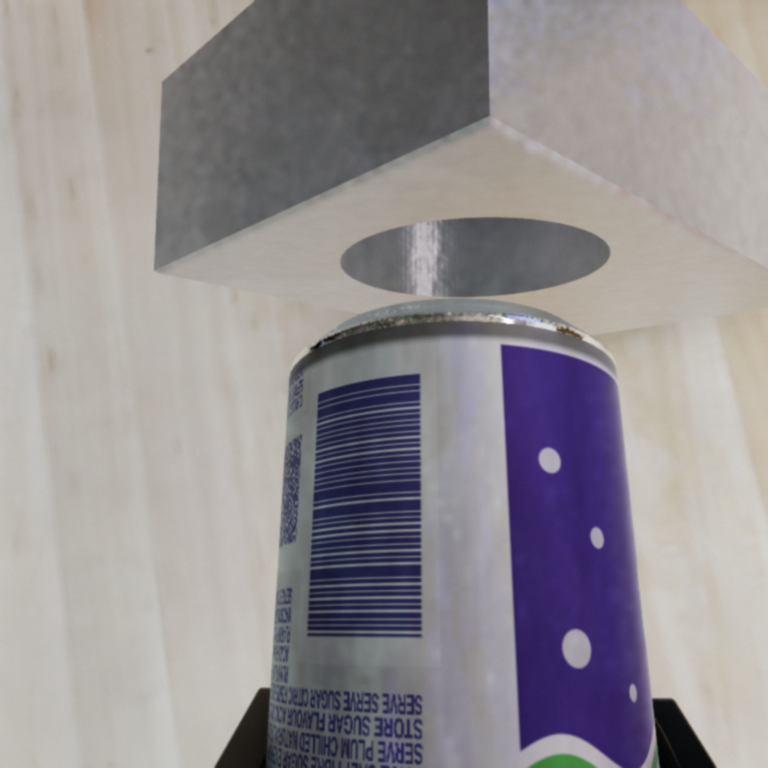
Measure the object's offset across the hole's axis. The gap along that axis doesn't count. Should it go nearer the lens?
No
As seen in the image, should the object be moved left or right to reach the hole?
Right
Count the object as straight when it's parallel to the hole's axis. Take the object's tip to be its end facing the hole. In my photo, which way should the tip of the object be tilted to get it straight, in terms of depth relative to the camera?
Toward the camera
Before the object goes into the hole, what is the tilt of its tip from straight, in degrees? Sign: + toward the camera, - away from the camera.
-12°
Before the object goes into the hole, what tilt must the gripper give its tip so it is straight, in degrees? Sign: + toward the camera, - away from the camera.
+12°
